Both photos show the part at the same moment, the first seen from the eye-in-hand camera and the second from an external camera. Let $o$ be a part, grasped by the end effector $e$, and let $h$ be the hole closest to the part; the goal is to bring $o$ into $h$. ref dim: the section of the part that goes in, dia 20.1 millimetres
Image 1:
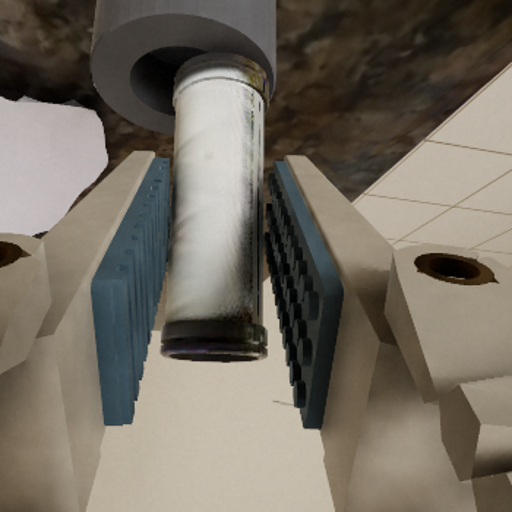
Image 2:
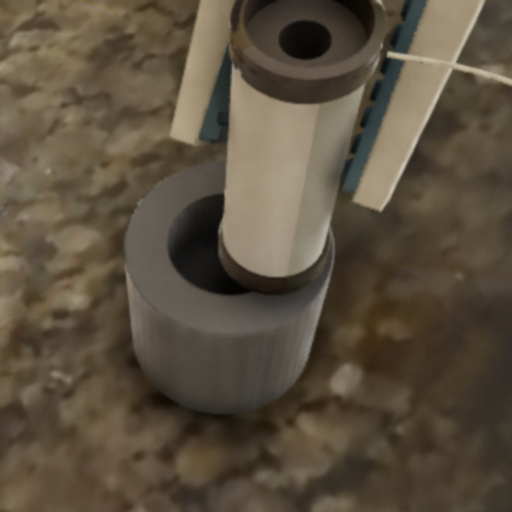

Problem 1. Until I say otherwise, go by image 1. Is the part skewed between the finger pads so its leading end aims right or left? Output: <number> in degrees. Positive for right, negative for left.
0
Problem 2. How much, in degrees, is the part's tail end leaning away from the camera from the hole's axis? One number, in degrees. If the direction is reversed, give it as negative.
2
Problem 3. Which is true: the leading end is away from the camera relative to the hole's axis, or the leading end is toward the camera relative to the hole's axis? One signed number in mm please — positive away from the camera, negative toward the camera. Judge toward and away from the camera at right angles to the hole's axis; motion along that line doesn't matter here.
-1.9
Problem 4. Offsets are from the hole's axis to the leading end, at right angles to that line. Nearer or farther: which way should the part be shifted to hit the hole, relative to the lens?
Farther
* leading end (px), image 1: (221, 83)
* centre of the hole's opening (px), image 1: (183, 85)
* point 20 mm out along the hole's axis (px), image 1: (178, 168)
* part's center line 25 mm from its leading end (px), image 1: (218, 191)
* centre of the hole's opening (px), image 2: (228, 242)
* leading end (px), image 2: (272, 250)
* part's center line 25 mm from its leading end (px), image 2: (284, 171)
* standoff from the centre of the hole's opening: 0.3 mm
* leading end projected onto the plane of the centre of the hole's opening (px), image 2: (272, 250)
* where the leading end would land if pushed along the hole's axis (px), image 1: (221, 82)
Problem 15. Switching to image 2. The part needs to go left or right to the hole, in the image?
Left
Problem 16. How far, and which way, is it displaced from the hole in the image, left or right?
8.3 mm right
